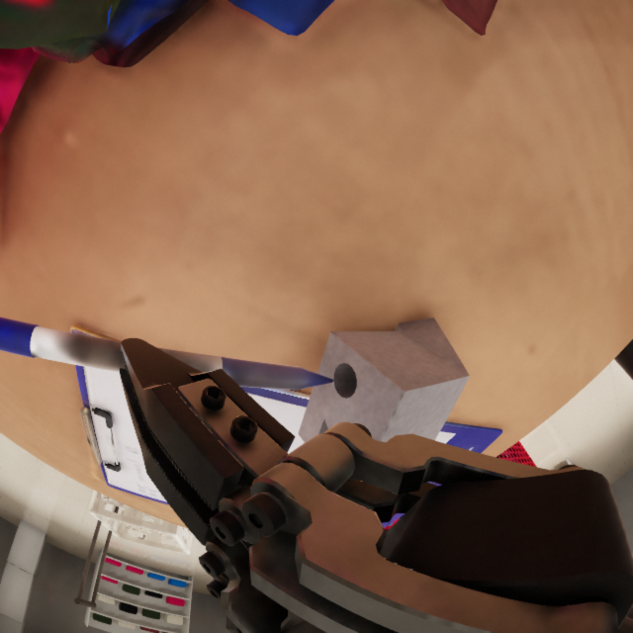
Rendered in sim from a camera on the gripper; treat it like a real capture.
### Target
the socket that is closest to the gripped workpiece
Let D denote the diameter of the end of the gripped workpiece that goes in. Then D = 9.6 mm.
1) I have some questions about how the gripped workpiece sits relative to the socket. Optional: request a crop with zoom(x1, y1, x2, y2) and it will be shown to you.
zoom(230, 330, 380, 480)
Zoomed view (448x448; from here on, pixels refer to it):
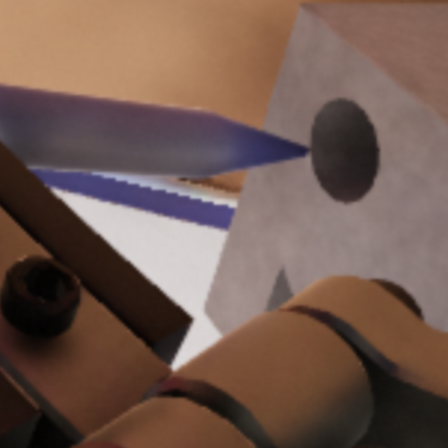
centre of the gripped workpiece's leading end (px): [305, 151]
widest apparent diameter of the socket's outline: 105 px
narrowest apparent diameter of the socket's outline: 68 px
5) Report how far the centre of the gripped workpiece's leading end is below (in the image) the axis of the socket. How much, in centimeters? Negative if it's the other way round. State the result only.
-0.1
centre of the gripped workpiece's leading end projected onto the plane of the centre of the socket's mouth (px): [311, 150]
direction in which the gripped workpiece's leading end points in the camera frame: [0.86, 0.16, 0.49]
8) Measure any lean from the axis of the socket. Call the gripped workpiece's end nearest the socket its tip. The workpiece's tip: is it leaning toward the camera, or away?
toward
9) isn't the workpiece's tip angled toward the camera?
yes
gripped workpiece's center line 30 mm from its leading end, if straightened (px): [110, 170]
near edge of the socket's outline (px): [379, 146]
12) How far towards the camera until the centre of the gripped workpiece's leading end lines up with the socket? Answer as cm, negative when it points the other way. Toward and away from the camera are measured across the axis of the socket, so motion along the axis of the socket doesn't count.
0.7
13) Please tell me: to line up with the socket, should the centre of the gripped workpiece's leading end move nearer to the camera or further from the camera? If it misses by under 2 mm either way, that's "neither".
nearer
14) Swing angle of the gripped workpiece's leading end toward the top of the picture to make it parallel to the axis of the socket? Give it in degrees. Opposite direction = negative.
9
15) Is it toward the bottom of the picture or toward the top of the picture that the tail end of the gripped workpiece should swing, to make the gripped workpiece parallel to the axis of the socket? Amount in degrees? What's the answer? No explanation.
down, 9°
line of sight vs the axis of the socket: 50°
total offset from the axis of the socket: 0.7 cm
